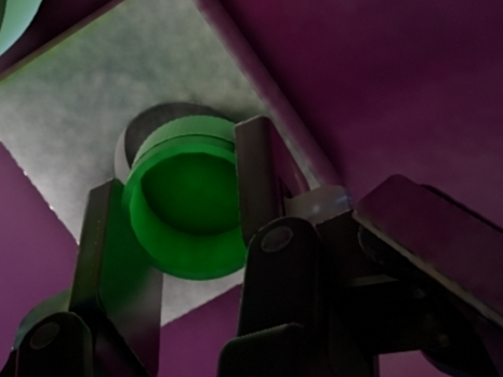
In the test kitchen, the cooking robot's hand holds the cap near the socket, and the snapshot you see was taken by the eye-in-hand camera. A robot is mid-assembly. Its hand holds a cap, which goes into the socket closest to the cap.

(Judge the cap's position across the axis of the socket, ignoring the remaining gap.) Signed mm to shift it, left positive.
4.4 mm
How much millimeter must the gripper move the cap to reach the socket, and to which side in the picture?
4.4 mm to the left
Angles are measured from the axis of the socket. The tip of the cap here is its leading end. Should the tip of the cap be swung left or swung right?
It should be swung right.
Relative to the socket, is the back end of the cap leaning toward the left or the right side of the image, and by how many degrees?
Toward the right side, 3 degrees
